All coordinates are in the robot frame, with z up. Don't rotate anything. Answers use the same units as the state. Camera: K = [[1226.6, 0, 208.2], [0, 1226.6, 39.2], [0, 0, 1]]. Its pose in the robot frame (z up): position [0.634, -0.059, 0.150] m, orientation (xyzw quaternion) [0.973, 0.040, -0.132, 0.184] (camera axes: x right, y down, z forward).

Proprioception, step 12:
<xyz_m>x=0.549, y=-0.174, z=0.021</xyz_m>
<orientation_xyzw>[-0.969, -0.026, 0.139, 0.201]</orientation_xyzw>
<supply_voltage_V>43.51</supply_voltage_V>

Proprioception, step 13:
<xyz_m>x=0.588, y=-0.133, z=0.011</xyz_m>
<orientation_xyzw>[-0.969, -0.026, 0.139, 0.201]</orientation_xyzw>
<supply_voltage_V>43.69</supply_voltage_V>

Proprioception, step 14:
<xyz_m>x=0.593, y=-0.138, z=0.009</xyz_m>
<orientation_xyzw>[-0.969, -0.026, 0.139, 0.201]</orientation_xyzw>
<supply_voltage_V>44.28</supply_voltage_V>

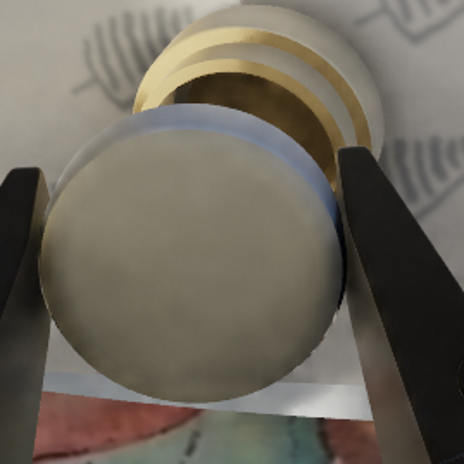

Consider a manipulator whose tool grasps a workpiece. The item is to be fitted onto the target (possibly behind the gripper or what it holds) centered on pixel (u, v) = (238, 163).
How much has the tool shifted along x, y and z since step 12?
x=0.044, y=0.036, z=-0.012

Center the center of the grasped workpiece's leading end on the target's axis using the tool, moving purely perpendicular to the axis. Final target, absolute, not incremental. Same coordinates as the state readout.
x=0.593, y=-0.138, z=0.009
